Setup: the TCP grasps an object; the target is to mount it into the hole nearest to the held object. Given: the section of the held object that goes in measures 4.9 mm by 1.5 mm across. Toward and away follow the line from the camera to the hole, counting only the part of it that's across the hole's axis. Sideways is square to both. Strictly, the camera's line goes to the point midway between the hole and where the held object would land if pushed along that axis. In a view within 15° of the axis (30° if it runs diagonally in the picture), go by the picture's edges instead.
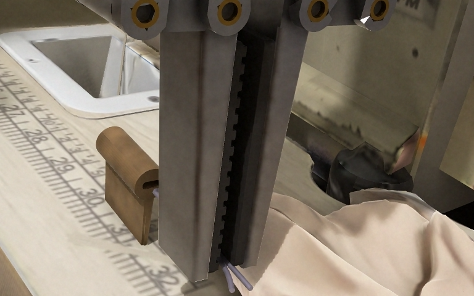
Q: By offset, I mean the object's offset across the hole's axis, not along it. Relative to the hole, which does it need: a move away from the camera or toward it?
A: away
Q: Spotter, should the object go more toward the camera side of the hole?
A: No
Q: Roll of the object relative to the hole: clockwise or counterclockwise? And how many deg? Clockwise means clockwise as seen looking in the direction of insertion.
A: Clockwise, 7.7 deg
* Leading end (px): [156, 189]
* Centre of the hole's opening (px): [151, 184]
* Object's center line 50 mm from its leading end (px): [246, 287]
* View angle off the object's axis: 43.9 deg
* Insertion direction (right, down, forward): [-0.55, -0.46, 0.70]
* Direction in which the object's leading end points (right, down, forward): [-0.55, -0.47, 0.69]
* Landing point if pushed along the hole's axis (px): [149, 180]
